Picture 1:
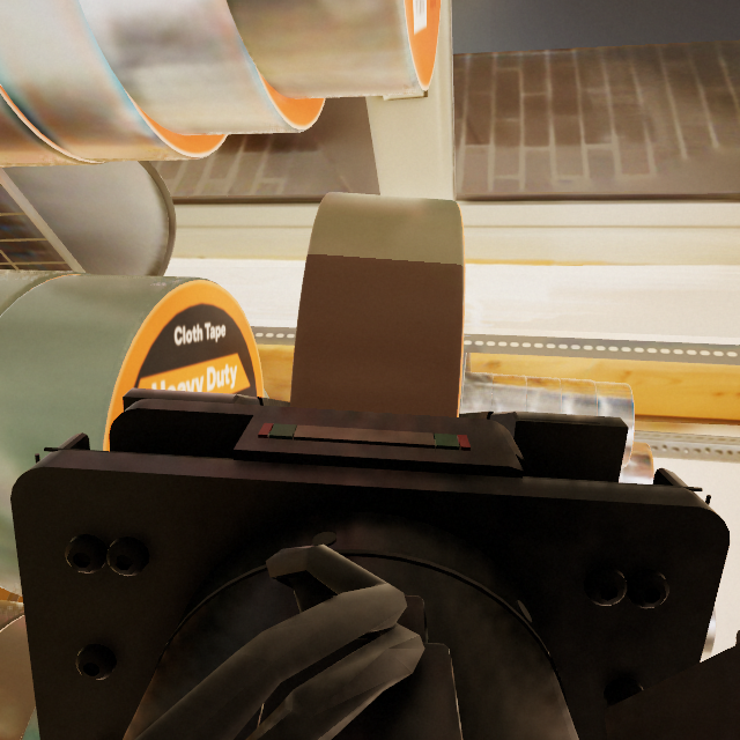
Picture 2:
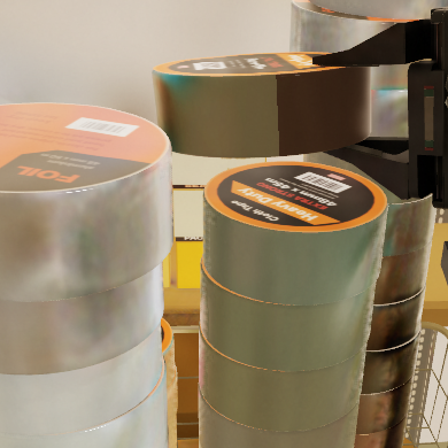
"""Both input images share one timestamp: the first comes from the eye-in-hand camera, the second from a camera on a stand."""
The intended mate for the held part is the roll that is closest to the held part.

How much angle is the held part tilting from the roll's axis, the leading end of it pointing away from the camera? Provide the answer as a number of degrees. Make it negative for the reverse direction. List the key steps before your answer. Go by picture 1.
If it were straight, the held part would be seen about 74° from end-on
It's seen about 83° from end-on
Its tail end leans 83 - 74 = 9° away from the camera, so its leading end points towards the camera
Final answer: -9
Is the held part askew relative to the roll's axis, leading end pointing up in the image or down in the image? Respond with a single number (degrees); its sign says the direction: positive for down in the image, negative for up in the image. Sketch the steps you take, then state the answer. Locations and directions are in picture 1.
Leading end at (318, 377)
30 mm back along its center line: (399, 383)
If it were straight, that would be at (398, 381)
The difference has a component of 0.6 px down in the image
At about 2.73 px/mm, that's 0.6 / 2.73 = 0.2 mm
Its tail end leans asin(0.2 / 30) = 0° that way
Final answer: 0
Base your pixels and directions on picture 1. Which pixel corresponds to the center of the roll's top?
(204, 442)
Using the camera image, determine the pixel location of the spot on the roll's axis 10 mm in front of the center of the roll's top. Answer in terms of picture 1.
(228, 444)
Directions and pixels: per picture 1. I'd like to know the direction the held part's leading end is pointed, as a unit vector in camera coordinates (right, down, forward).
[-1.00, -0.07, 0.03]
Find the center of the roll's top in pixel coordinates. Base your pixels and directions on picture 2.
(296, 193)
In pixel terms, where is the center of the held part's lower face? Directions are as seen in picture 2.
(265, 136)
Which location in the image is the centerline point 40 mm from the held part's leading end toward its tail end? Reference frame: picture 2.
(262, 70)
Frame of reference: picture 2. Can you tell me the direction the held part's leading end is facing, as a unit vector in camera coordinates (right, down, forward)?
[0.03, 0.92, 0.40]
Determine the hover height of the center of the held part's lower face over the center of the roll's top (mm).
43.5 mm
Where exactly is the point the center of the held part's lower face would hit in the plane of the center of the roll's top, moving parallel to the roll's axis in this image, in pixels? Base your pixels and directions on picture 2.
(263, 201)
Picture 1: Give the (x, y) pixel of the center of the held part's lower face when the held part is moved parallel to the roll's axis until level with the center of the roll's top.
(210, 371)
